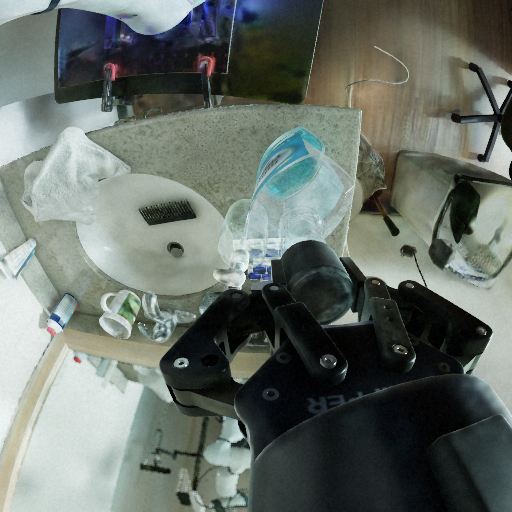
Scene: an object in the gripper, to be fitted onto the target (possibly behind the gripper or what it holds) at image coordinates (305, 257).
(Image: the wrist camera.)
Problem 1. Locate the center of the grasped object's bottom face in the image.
(308, 267)

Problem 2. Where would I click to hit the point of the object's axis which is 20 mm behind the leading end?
(314, 281)

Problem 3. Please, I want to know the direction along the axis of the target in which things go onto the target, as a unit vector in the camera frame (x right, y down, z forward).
[0.06, -0.61, 0.79]

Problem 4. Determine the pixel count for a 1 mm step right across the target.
1.3

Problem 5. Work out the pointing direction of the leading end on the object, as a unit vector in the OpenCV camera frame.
[0.02, -0.37, 0.93]

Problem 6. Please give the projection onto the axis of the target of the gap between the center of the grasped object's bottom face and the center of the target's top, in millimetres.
15

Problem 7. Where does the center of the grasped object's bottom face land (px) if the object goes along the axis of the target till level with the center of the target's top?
(306, 254)

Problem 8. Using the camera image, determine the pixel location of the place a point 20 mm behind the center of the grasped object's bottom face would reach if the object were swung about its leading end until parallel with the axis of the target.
(311, 288)

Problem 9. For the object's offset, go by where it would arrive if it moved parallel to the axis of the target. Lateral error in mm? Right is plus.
2 mm

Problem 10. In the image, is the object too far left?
No

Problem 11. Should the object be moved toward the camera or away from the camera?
away from the camera

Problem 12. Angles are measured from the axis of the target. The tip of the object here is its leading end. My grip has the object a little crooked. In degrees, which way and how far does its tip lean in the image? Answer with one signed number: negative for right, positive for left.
5.8°

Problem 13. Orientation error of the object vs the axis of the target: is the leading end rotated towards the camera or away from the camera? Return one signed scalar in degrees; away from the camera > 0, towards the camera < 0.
+15.1

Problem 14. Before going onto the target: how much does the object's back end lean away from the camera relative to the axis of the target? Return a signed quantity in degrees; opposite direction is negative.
-15.1
